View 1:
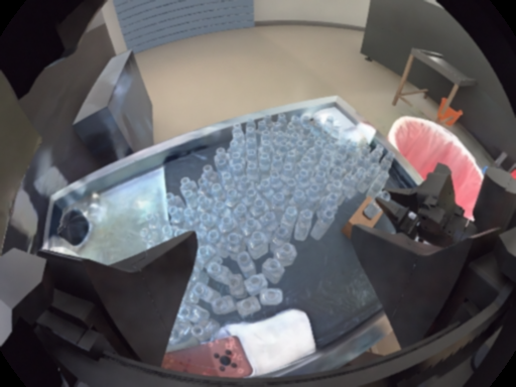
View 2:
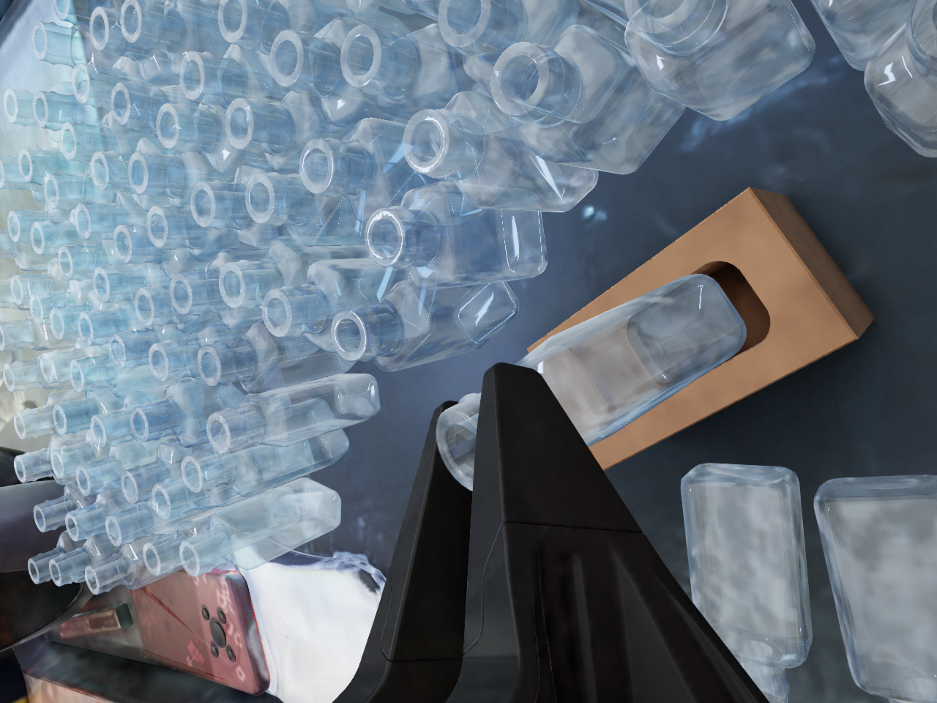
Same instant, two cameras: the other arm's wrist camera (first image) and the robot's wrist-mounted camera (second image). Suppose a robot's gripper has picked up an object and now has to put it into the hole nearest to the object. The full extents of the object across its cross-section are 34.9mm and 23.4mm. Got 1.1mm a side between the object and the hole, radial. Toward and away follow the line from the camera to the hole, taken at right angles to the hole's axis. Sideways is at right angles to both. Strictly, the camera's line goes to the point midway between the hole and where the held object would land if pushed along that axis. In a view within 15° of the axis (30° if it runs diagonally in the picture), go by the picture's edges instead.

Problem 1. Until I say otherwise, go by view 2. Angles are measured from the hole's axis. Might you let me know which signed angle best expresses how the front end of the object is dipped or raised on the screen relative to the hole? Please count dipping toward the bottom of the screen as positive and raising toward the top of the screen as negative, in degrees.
-5°

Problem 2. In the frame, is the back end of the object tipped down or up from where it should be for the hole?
down

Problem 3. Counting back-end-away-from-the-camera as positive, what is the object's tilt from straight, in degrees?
15 degrees

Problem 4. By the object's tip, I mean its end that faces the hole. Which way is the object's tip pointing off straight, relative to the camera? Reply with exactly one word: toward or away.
toward
